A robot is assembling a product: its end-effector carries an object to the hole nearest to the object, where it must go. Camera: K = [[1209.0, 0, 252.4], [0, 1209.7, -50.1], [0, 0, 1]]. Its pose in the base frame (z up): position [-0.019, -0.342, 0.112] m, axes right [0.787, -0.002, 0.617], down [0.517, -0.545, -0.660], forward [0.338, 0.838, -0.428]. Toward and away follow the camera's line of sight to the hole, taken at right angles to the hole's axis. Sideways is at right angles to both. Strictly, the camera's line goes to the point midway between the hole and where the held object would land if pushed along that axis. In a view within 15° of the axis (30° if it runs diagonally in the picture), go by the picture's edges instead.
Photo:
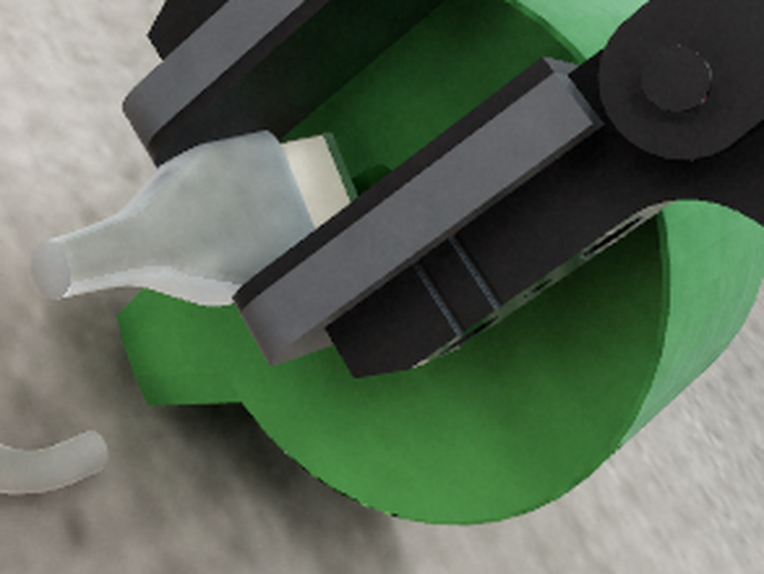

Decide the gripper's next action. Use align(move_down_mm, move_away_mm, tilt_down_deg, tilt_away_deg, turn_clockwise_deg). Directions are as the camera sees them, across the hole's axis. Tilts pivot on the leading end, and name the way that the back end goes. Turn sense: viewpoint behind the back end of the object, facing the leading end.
align(6.8, -2.5, -1, -2, -1)

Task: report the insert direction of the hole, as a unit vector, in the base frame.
[0.75, 0.67, 0.00]

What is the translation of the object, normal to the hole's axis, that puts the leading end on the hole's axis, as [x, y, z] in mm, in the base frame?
[4.8, -5.4, 0.0]

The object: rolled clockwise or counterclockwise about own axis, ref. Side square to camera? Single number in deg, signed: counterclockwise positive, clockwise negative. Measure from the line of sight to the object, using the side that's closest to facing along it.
8

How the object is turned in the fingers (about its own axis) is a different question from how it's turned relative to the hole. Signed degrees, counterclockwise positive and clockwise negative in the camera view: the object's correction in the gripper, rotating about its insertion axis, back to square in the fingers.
14°

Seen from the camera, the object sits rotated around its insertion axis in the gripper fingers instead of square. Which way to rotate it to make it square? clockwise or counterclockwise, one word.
counterclockwise
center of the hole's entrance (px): [390, 239]
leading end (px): [343, 187]
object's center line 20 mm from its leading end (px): [231, 218]
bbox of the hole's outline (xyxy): [341, 165, 442, 315]
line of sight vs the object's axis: 34 degrees
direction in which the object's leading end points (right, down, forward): [0.60, 0.00, 0.80]
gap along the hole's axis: 2.1 mm
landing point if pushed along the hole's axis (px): [353, 184]
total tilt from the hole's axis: 2 degrees
